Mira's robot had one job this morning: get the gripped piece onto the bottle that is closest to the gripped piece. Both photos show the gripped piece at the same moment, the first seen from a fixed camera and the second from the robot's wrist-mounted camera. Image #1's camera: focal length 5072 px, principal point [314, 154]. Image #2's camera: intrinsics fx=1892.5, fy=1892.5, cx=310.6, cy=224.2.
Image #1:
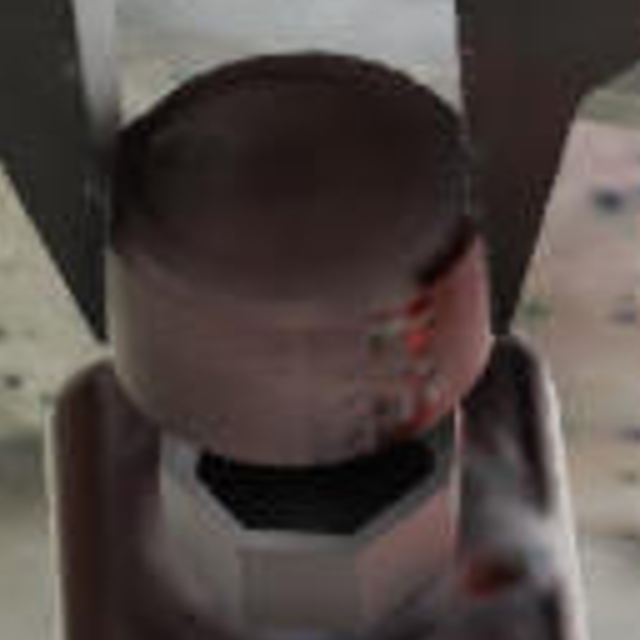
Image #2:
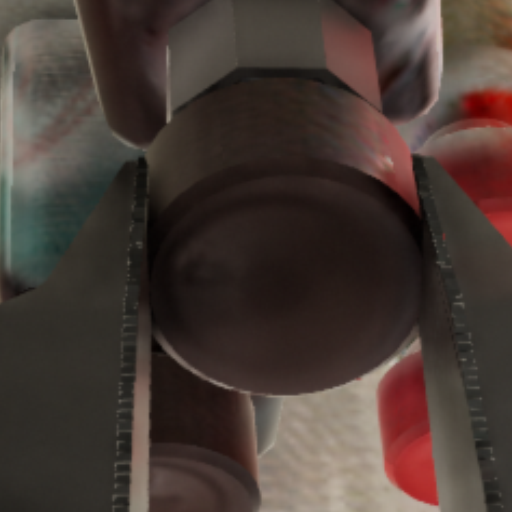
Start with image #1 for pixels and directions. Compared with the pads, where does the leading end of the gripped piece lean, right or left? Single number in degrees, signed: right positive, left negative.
0
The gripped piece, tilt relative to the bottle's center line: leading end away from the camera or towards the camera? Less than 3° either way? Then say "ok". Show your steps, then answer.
Leading end at [302, 331]
10 mm back along its center line: [294, 228]
If it were straight, that would be at [296, 255]
The difference has a component of 29.0 px away from the camera
At about 12.2 px/mm, that's 29.0 / 12.2 = 2.4 mm
Its back end leans asin(2.4 / 10) = 14° that way, so its leading end points towards the camera
=> Towards
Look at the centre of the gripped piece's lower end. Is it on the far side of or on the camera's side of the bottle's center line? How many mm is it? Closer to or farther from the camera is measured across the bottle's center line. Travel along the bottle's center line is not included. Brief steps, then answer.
Image #1: leading end at [302, 331], bottle at [310, 422]
Image #2: leading end at [277, 195], bottle at [274, 143]
Let g be the gap along the axis, d the offset away from image #1's camera, and s the offset to the right in image #1
s ≈ -0.1 mm
In image #1 it looks 6.5 mm out along the axis: 0.51 g + 0.86 d = 6.5
In image #2 it looks 5.1 mm out along the axis: 0.73 g - 0.68 d - 0.01 s = 5.1
Solving: g = 9.0 mm, d = 2.2 mm
=> Far side, 2.2 mm
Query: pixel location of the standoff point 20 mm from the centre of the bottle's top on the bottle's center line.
[299, 274]
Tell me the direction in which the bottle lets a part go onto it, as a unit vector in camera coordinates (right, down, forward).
[0.04, 0.55, 0.83]
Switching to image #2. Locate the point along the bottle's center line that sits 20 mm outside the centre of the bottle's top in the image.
[288, 298]
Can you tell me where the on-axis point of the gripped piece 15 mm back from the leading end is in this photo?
[284, 290]
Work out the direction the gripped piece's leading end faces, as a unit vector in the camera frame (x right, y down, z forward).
[-0.06, -0.58, 0.81]
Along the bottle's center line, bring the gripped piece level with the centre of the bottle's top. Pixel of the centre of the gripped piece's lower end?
[271, 128]
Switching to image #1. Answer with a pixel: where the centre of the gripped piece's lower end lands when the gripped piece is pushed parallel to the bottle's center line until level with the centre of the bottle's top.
[306, 396]
